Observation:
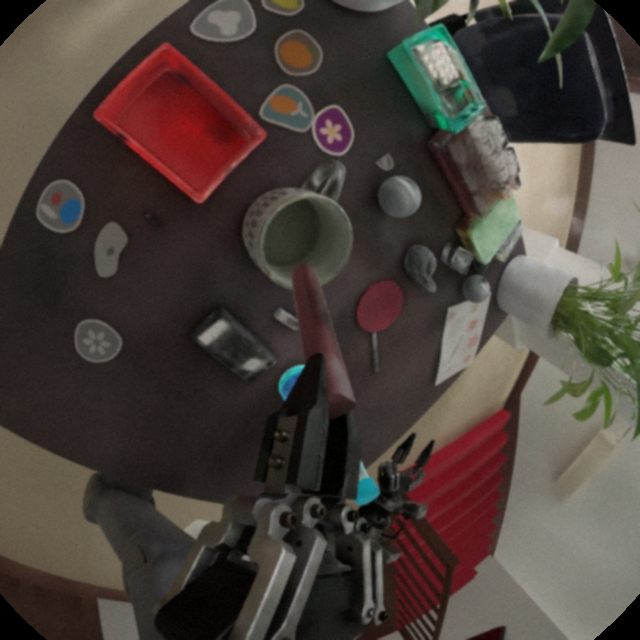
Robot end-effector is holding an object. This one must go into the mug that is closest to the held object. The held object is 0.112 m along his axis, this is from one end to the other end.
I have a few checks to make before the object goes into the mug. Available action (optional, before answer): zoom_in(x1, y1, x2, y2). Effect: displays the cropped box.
zoom_in(100, 100, 390, 390)
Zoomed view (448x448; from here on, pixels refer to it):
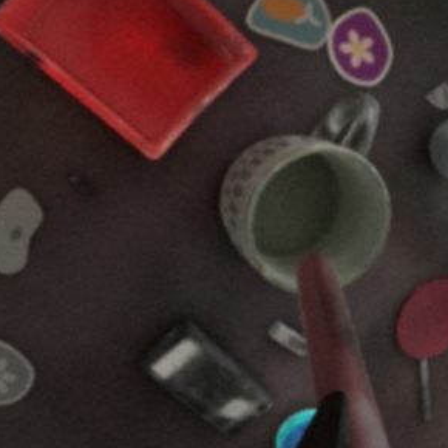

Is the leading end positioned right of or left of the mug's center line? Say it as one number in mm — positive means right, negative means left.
-29.7

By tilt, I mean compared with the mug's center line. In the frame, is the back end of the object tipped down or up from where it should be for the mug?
down

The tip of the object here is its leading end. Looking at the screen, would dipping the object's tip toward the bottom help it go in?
Yes

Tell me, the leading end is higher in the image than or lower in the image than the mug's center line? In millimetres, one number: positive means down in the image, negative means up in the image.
2.9

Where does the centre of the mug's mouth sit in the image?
[322, 223]

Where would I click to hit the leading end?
[315, 269]

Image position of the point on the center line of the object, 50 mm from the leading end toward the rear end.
[330, 334]

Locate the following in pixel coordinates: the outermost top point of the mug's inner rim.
[321, 151]

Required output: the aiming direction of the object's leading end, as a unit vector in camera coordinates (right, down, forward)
[-0.16, -0.61, 0.77]

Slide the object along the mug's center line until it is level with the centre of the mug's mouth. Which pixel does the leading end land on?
[275, 233]

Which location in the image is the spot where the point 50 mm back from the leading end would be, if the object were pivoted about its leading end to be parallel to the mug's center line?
[363, 313]
